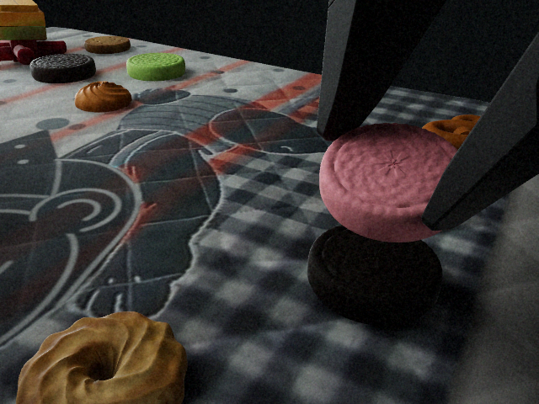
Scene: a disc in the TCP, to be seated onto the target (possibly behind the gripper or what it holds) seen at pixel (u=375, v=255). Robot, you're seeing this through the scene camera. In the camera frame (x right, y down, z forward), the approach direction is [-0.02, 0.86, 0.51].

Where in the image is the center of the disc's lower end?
[389, 190]
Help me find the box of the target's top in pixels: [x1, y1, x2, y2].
[311, 220, 442, 299]
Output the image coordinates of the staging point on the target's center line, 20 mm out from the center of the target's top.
[384, 201]
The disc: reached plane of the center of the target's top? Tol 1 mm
No
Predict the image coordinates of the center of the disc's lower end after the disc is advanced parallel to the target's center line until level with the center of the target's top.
[377, 261]
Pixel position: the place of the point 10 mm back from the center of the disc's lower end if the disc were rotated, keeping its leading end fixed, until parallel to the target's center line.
[395, 158]
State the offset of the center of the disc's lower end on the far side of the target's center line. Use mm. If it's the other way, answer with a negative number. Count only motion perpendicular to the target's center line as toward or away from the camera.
-2.9
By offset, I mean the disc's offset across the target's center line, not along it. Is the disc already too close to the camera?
Yes
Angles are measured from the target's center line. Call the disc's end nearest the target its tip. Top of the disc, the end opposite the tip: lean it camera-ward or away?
Away
